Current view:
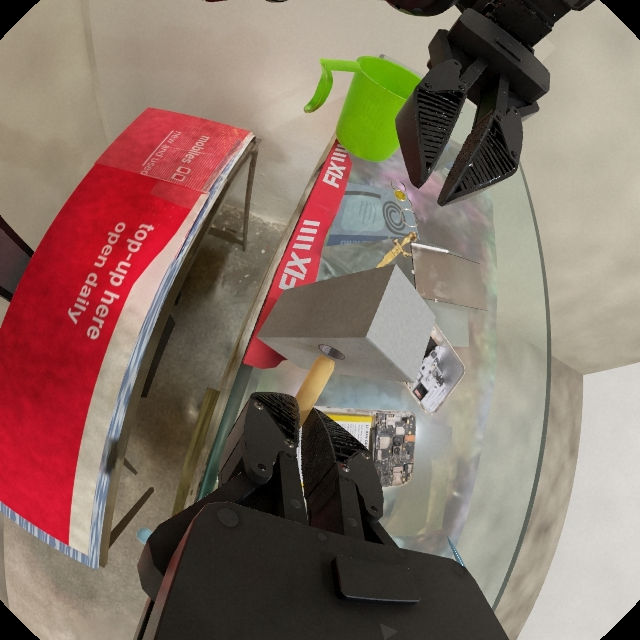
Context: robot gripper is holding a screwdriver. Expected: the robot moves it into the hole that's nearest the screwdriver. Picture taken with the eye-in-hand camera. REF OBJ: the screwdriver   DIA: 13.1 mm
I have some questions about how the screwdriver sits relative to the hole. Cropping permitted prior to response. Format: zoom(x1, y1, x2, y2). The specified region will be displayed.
zoom(270, 320, 370, 420)
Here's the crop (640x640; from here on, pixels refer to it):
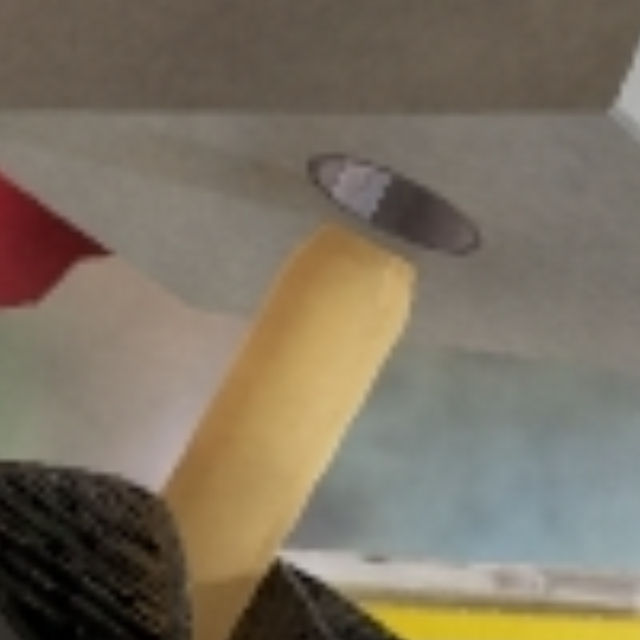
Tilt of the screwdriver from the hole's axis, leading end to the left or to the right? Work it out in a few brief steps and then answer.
Leading end at (371, 245)
30 mm back along its center line: (225, 510)
If it were straight, that would be at (239, 517)
The difference has a component of 15.6 px to the left
At about 10.37 px/mm, that's 15.6 / 10.37 = 1.5 mm
Its rear end leans asin(1.5 / 30) = 3° that way, so its leading end points to the right
So: Right
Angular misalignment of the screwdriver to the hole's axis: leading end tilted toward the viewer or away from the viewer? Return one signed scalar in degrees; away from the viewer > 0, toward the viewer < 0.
-14
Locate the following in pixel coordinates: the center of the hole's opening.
(393, 205)
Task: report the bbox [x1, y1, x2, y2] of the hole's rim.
[317, 160, 471, 248]
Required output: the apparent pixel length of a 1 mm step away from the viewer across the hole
3.2
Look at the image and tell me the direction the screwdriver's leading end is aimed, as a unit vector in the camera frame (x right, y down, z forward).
[0.48, -0.87, 0.15]
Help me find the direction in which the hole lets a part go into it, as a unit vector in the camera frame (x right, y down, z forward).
[0.42, -0.82, 0.38]
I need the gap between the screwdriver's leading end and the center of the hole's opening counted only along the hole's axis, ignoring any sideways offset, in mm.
3.8
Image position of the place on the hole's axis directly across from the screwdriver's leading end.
(378, 238)
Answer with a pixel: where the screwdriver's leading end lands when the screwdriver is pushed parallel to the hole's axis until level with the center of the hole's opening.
(386, 212)
